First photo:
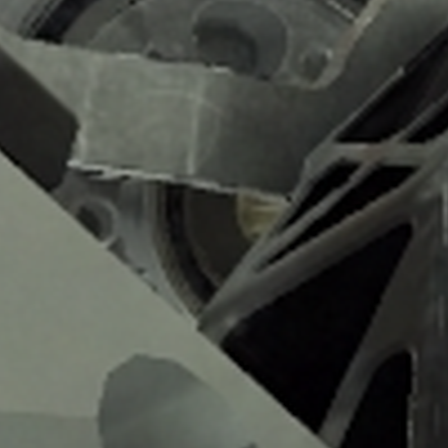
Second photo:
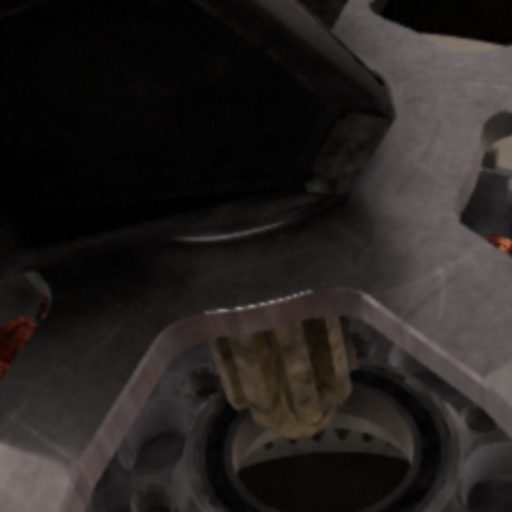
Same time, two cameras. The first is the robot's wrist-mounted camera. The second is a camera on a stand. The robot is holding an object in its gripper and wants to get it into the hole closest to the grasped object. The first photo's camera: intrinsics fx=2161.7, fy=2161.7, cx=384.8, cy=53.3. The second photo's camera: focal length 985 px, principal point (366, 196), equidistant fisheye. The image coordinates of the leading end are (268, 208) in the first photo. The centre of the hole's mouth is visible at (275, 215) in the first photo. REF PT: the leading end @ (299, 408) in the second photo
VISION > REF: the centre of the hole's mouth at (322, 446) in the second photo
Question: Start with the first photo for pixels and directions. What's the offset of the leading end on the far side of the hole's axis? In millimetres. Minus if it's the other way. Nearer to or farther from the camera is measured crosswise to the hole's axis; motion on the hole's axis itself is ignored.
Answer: -2
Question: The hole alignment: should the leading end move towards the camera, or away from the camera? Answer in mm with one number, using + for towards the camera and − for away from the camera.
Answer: -2
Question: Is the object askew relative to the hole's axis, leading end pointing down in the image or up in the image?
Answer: Up
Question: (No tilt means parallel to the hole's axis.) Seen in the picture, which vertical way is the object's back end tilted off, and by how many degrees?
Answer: Down, 8.5°
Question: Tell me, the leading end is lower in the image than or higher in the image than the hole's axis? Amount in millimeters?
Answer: Higher, 1 mm
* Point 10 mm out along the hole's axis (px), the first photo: (349, 189)
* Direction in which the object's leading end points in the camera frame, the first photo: [-0.60, 0.11, 0.79]
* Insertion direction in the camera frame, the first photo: [-0.59, 0.26, 0.77]
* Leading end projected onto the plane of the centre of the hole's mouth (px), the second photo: (301, 431)
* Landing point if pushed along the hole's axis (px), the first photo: (249, 215)
